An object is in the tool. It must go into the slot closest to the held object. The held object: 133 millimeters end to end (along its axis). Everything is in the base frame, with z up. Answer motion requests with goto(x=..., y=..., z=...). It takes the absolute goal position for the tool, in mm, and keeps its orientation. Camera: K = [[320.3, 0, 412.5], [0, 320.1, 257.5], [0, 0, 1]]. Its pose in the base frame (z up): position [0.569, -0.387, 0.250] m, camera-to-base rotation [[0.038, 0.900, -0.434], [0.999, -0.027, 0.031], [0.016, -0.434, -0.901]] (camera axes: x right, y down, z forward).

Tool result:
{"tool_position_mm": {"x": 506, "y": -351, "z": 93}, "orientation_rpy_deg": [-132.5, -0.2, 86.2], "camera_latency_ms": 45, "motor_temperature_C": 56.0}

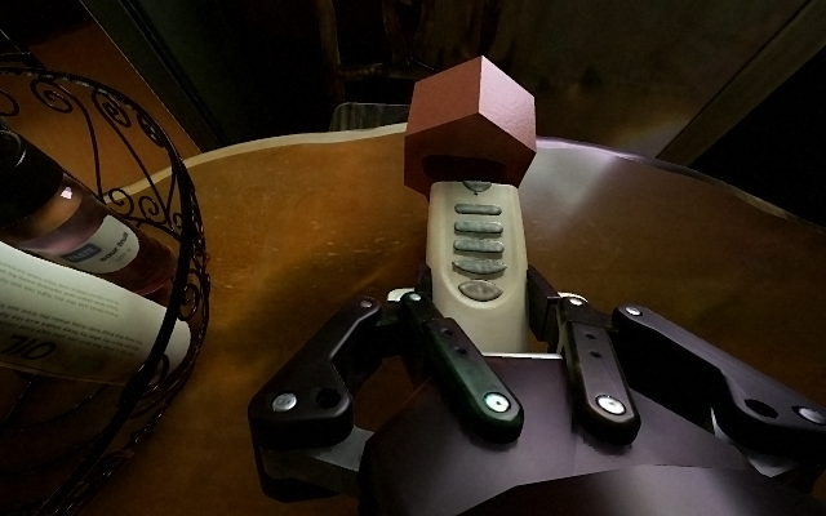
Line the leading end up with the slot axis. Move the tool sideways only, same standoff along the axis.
goto(x=505, y=-356, z=87)
